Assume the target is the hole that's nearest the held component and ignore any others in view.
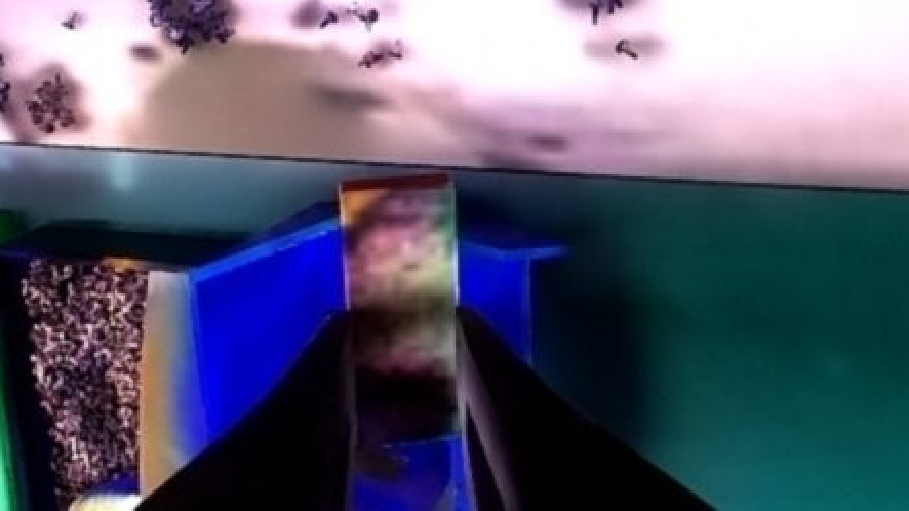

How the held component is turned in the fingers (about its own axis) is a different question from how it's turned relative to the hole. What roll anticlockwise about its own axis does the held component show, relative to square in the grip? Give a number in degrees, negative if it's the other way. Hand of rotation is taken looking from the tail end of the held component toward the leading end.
6
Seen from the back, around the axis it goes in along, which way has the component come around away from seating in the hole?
Counterclockwise
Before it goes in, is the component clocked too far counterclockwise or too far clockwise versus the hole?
counterclockwise
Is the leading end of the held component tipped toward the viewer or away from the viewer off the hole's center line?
away
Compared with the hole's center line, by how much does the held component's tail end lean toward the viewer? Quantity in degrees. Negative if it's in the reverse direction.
4
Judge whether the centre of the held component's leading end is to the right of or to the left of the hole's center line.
right
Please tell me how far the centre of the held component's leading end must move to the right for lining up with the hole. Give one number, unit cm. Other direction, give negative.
-1.0
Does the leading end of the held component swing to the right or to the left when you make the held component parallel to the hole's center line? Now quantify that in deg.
left, 2°
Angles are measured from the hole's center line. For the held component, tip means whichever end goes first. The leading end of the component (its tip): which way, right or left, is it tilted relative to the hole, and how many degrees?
Right, 2°
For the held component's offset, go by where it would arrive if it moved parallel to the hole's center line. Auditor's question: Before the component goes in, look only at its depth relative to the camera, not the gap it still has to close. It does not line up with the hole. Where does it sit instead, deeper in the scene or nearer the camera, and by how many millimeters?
Nearer the camera, 5 mm
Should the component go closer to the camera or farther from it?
Farther
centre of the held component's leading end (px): (407, 433)
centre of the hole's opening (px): (352, 458)
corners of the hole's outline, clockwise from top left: (312, 435), (408, 456), (396, 484), (295, 461)
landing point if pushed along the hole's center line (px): (407, 476)
